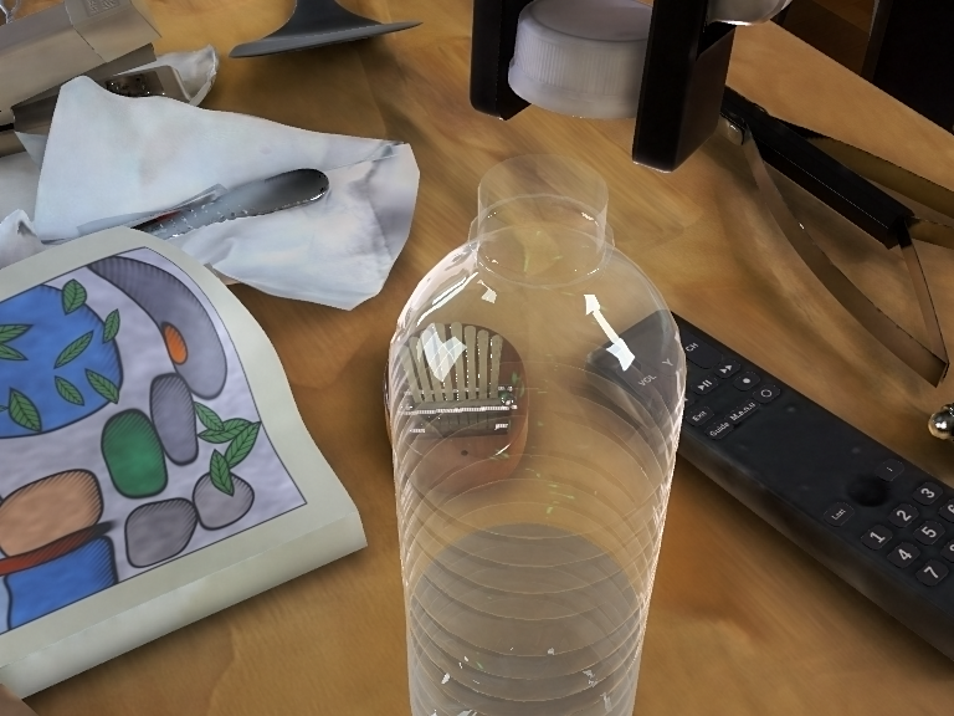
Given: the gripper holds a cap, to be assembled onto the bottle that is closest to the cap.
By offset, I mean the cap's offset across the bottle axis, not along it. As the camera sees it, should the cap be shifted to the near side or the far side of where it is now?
the near side
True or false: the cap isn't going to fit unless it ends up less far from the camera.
True
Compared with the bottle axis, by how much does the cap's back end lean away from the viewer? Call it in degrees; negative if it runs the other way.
10
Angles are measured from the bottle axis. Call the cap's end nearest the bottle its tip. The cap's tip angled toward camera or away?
toward
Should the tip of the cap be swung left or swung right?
It should be swung right.
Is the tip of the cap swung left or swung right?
It's swung left.
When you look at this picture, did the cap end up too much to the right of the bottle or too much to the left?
right
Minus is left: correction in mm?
-7 mm
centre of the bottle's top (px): [541, 233]
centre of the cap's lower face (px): [590, 86]
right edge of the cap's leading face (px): [673, 94]
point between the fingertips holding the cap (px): [591, 124]
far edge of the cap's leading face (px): [590, 57]
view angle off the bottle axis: 52°
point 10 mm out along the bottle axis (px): [543, 190]
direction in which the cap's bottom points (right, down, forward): [-0.07, 0.82, 0.57]
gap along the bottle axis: 30 mm
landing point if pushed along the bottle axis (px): [579, 225]
